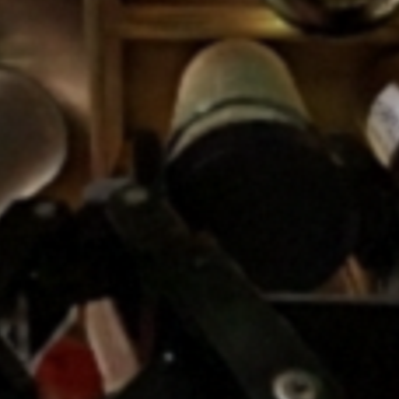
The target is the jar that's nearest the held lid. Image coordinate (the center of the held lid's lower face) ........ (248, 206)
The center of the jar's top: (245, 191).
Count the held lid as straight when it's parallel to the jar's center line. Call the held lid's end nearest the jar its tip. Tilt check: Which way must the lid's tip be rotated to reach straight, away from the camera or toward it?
The tip must be rotated 7° away from the camera.
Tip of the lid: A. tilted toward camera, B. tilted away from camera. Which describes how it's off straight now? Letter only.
A
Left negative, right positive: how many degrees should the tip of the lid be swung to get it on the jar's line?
8°
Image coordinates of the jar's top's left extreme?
(165, 198)
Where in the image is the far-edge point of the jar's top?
(252, 260)
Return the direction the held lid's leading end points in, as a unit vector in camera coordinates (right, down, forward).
[0.01, -0.46, 0.89]
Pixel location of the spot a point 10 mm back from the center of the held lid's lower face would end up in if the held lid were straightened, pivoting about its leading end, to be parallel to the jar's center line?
(250, 224)
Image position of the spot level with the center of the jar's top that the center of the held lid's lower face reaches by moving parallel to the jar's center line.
(247, 192)
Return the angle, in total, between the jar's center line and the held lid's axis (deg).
11°
